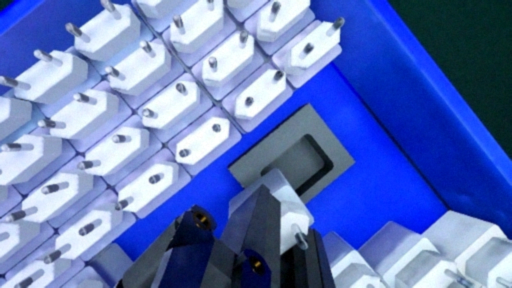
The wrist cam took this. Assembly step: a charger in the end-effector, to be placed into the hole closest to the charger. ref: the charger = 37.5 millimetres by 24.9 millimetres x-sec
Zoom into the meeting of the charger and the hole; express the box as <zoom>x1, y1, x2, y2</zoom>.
<zoom>100, 28, 360, 288</zoom>
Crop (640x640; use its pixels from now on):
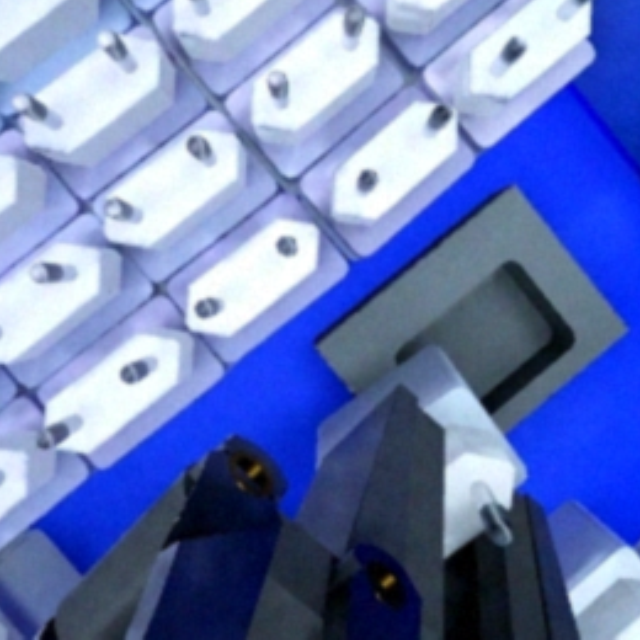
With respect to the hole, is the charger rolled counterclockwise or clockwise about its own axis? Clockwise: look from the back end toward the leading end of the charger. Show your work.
Across its leading end, its midline runs from [342, 465] to [462, 378]
Matched to the hole, that would run from [344, 467] to [460, 375]
So it's rolled about 3° clockwise
So: clockwise
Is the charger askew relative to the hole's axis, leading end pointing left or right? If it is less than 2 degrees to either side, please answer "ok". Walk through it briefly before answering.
Leading end at [402, 421]
50 mm back along its center line: [427, 499]
If it were straight, that would be at [432, 468]
The difference has a component of 4.3 px left
At about 5.2 px/mm, that's 4.3 / 5.2 = 0.8 mm
Its back end leans asin(0.8 / 50) = 1° that way, so its leading end points right
So: ok
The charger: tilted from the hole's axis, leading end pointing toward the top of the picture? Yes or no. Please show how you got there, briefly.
Leading end at [402, 421]
50 mm back along its center line: [427, 499]
If it were straight, that would be at [432, 468]
The difference has a component of 30.7 px toward the bottom of the picture
At about 5.24 px/mm, that's 30.7 / 5.24 = 5.9 mm
Its back end leans asin(5.9 / 50) = 7° that way, so its leading end points toward the top of the picture
So: yes
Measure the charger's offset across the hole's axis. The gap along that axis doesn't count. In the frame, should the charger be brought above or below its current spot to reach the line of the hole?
Above
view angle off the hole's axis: 13 degrees
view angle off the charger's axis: 18 degrees
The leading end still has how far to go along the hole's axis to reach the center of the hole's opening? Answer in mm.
Unclear when looking along the axis: about 0 to 14 mm. A look from the side would help.
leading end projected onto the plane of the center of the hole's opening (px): [401, 420]
